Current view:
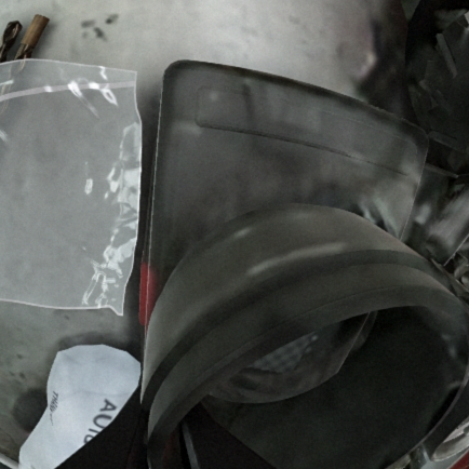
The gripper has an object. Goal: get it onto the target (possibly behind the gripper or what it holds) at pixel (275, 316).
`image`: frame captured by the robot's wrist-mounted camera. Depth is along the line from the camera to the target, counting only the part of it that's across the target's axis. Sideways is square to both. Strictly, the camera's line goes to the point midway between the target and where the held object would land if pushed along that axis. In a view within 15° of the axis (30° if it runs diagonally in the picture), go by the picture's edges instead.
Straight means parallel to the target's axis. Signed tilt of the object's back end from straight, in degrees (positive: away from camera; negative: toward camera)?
-3°
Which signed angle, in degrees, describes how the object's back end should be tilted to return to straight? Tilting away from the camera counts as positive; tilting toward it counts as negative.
+3°
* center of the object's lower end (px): [282, 328]
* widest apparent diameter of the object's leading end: 243 px
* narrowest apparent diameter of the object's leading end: 191 px
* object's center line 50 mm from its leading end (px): [319, 414]
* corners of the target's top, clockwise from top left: [174, 65], [431, 138], [303, 425], [146, 428]
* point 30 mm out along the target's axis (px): [293, 360]
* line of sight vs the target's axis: 42°
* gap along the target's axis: 10.4 mm
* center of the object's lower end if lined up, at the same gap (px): [281, 330]
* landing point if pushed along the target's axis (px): [276, 314]
